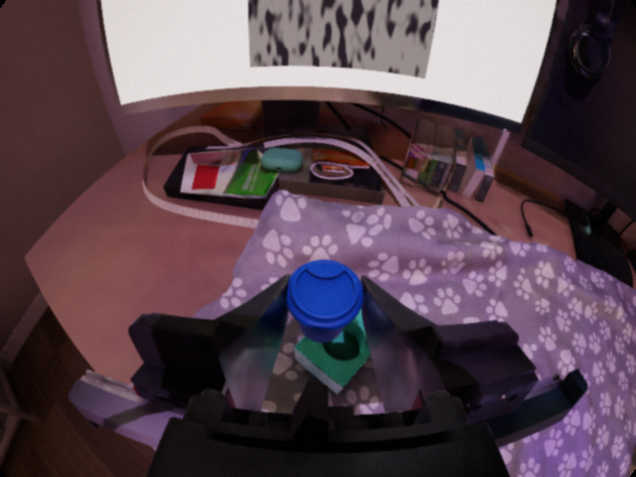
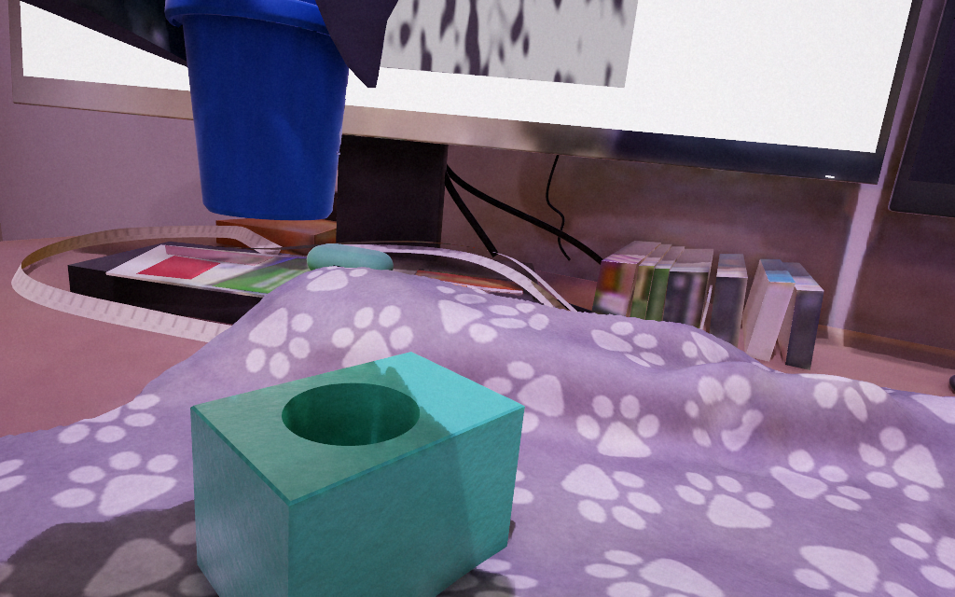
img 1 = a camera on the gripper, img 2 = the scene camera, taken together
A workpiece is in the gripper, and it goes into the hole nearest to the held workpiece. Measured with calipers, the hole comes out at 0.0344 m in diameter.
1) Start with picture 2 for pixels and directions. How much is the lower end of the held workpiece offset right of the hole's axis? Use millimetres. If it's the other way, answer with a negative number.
-20

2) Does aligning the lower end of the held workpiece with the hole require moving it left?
no

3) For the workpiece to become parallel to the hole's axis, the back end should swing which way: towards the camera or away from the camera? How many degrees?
1° towards

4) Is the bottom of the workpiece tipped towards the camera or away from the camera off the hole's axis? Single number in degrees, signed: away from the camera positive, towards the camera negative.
-1
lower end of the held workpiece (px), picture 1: [321, 322]
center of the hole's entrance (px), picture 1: [343, 339]
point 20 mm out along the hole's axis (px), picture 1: [346, 331]
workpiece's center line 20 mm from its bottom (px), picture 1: [322, 309]
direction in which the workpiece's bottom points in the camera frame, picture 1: [-0.03, 0.64, 0.77]
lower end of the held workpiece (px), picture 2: [270, 213]
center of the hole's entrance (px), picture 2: [352, 410]
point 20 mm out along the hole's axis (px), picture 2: [355, 336]
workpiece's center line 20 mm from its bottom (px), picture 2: [270, 120]
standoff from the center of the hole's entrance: 49 mm
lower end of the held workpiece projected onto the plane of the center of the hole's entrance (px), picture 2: [270, 410]
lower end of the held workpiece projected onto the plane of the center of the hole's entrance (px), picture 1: [318, 344]

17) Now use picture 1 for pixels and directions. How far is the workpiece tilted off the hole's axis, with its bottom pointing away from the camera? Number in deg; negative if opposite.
-1
